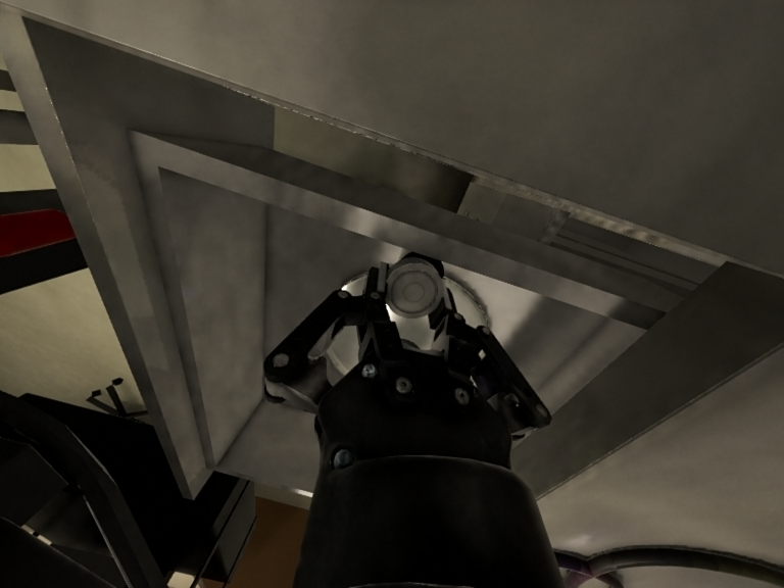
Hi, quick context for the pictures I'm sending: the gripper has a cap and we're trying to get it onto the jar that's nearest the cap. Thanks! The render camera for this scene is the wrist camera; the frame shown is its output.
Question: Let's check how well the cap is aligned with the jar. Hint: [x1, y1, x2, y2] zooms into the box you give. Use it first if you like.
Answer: [340, 210, 480, 350]
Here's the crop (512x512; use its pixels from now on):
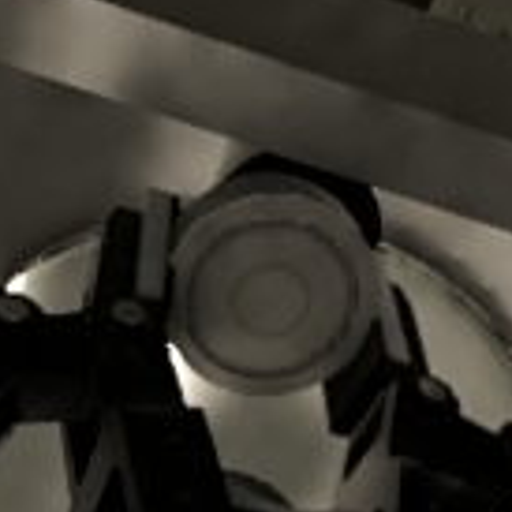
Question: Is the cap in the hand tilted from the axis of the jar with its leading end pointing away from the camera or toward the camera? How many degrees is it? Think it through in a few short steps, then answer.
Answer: Leading end at [261, 273]
10 mm back along its center line: [268, 295]
If it were straight, that would be at [259, 297]
The difference has a component of 3.0 px toward the camera
At about 4.74 px/mm, that's 3.0 / 4.74 = 0.6 mm
Its tail end leans asin(0.6 / 10) = 3° that way, so its leading end points away from the camera
Answer: Away, 3 degrees
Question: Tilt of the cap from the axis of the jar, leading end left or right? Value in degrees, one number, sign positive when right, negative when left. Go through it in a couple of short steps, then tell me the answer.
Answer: Leading end at [261, 273]
10 mm back along its center line: [268, 295]
If it were straight, that would be at [259, 297]
The difference has a component of 9.0 px right
At about 5.4 px/mm, that's 9.0 / 5.4 = 1.7 mm
Its tail end leans asin(1.7 / 10) = 10° that way, so its leading end points left
Answer: -10
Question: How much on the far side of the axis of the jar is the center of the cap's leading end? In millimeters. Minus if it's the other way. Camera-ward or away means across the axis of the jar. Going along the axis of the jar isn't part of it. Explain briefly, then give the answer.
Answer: Leading end at [261, 273], jar at [293, 230]
Gap along the axis ≈ 32.7 mm
Pushed straight on, it lands at [266, 210]
Its miss has a component of 19.4 px toward the camera
Scale that way ≈ 4.0 px/mm
Offset = 19.4 / 4.0 = 4.8 mm
Answer: -4.8
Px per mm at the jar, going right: 4.3
